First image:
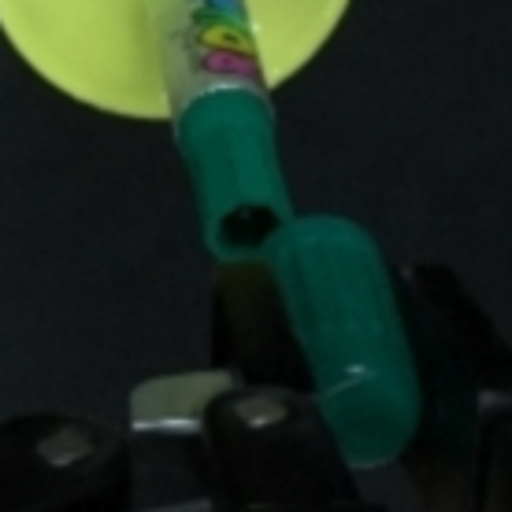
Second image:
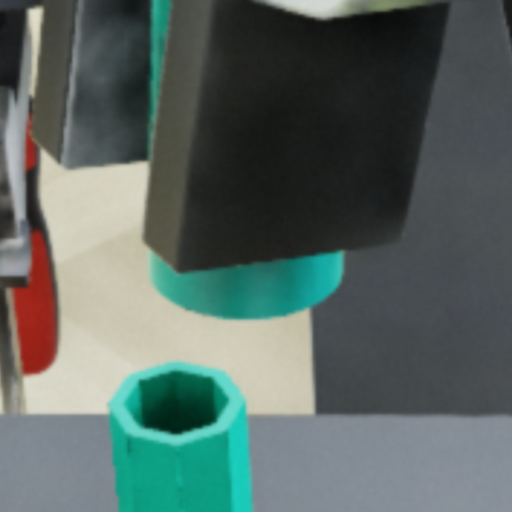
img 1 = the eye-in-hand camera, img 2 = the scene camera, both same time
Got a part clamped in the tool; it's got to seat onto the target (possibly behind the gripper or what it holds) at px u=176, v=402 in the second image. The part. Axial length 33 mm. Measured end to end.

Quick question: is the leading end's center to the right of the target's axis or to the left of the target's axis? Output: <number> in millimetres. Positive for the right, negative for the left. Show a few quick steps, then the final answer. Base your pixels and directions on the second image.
Leading end at [242, 269], target at [176, 402]
Gap along the axis ≈ 17.1 mm
Pushed straight on, it lands at [251, 417]
Its miss has a component of 73.8 px to the right
Scale that way ≈ 10.67 px/mm
Offset = 73.8 / 10.67 = 6.9 mm
Answer: 6.9
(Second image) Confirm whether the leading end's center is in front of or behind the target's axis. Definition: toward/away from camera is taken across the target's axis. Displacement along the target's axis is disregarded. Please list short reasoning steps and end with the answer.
The second image: leading end at [242, 269], target at [176, 402]
The first image: leading end at [313, 272], target at [250, 233]
Let g be the gap along the axis, d the offset away from the second image's camera, and s the offset to the right in the second image
s ≈ 6.9 mm
In the second image it looks 11.5 mm out along the axis: 0.78 g + 0.62 d - 0.01 s = 11.5
In the first image it looks 6.9 mm out along the axis: 0.56 g - 0.56 d - 0.62 s = 6.9
Solving: g = 17.1 mm, d = -2.9 mm
Answer: in front
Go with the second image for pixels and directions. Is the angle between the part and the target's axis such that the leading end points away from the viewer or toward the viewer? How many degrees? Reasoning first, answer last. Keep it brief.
If it were straight, the part would be seen about 55° from end-on
It's seen about 58° from end-on
Its back end leans 58 - 55 = 3° away from the viewer, so its leading end points toward the viewer
Answer: toward, 3°
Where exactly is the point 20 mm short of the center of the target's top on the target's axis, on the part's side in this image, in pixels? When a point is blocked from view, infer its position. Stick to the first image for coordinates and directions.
[269, 315]
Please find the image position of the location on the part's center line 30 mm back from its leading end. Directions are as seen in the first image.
[354, 409]
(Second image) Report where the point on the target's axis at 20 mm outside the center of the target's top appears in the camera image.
[161, 231]
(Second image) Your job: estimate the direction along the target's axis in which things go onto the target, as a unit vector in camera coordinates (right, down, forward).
[0.17, 0.83, 0.53]
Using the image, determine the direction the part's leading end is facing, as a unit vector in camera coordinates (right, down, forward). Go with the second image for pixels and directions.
[0.11, 0.86, 0.49]
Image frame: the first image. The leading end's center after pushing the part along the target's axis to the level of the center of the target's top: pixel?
[293, 204]
